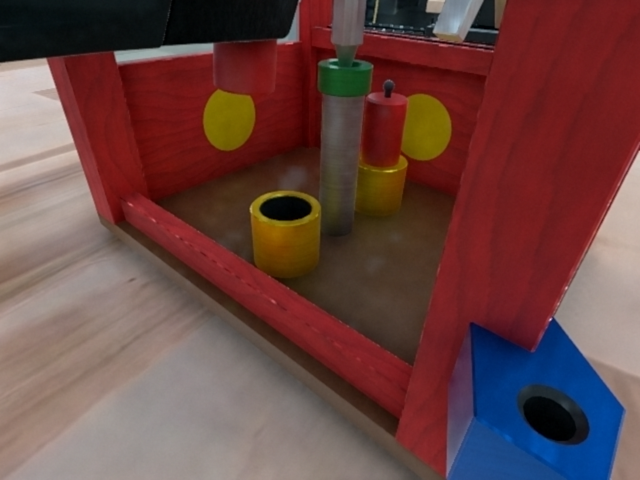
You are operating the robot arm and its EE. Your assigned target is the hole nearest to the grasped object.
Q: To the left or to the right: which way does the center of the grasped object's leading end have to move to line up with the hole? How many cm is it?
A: Right, 0.91 cm

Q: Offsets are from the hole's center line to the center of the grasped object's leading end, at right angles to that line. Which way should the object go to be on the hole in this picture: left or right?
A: right

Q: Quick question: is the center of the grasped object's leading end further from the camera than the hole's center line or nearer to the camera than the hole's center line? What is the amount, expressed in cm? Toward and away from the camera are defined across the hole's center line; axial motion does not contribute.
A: Nearer, 0.08 cm

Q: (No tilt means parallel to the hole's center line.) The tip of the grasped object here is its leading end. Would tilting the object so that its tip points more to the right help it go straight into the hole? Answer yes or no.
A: yes

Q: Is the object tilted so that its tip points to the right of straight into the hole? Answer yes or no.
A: no
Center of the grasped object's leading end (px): (244, 89)
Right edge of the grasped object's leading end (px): (274, 92)
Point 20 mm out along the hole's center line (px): (284, 138)
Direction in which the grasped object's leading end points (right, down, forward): [-0.11, 0.85, 0.51]
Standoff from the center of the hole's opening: 3.23 cm
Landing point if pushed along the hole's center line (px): (253, 209)
